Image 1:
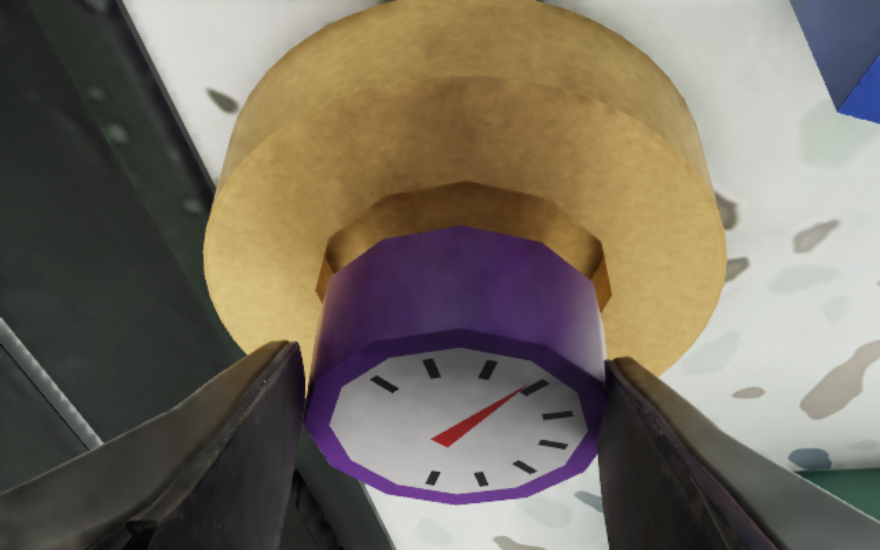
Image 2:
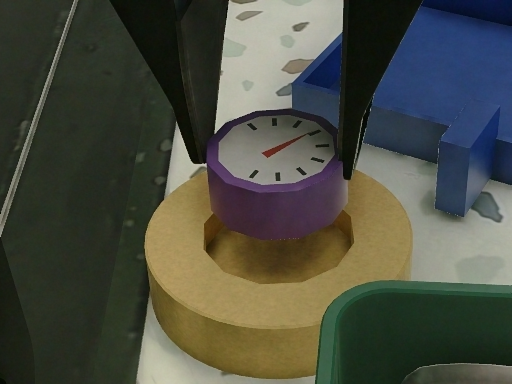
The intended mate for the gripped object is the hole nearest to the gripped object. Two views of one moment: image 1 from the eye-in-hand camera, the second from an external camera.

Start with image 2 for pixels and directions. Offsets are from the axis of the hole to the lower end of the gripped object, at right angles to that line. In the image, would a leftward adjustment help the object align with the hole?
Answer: Yes

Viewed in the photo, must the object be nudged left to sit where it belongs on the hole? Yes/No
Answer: Yes

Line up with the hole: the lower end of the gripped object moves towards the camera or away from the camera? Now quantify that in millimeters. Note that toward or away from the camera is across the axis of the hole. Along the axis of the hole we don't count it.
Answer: towards, 5.1 mm

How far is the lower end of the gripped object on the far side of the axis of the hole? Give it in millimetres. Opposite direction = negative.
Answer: 5.1

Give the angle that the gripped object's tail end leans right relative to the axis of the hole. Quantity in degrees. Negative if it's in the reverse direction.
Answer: -1
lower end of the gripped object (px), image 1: [460, 326]
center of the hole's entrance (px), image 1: [463, 292]
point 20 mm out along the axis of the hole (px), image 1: [463, 383]
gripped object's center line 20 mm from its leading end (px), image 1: [458, 428]
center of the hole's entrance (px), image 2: [278, 232]
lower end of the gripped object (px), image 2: [278, 195]
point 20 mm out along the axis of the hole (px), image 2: [276, 186]
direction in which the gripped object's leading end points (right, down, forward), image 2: [0.05, 0.78, 0.62]
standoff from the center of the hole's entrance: 12.2 mm
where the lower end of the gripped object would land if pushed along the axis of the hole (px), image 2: [279, 223]
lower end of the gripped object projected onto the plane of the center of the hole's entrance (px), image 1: [460, 273]
